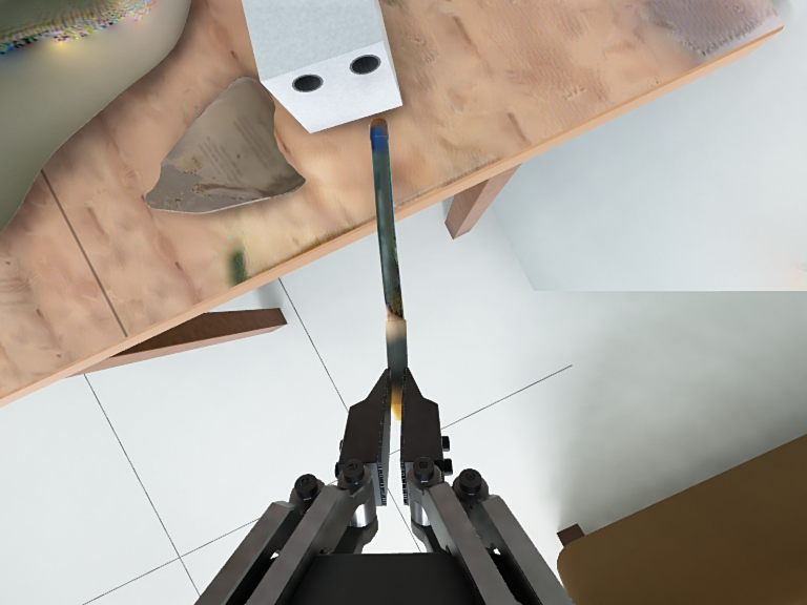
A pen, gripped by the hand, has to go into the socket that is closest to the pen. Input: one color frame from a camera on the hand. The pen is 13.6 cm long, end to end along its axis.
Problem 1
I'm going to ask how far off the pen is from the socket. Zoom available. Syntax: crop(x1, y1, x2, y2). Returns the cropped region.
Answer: crop(300, 30, 480, 210)
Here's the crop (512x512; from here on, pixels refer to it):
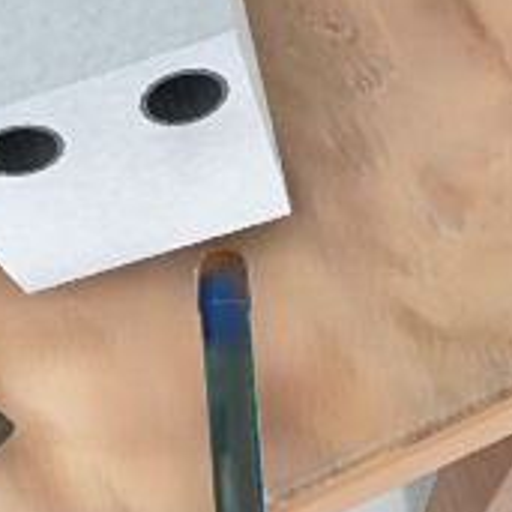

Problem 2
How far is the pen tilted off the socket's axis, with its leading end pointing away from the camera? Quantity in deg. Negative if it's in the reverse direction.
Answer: +2

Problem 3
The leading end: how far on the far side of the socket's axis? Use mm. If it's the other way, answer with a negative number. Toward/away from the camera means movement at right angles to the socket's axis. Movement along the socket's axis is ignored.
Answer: +7.0

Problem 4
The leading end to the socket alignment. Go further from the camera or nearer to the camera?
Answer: nearer

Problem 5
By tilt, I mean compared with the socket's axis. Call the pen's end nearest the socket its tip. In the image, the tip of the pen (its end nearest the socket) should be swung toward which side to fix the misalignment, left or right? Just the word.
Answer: left

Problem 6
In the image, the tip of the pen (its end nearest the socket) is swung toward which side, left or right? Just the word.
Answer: right

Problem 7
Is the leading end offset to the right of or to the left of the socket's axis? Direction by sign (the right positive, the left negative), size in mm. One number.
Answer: +0.1

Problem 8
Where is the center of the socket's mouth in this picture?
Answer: [184, 98]

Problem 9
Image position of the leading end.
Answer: [221, 254]

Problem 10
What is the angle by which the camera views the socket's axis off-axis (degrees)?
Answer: 59

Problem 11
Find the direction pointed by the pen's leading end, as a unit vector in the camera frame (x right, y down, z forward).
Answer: [-0.07, -1.00, 0.02]

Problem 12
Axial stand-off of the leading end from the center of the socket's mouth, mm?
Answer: 21.4 mm

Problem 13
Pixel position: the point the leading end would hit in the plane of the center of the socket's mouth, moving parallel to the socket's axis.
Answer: [191, 123]

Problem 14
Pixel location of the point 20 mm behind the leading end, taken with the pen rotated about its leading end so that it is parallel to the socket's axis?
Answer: [249, 377]
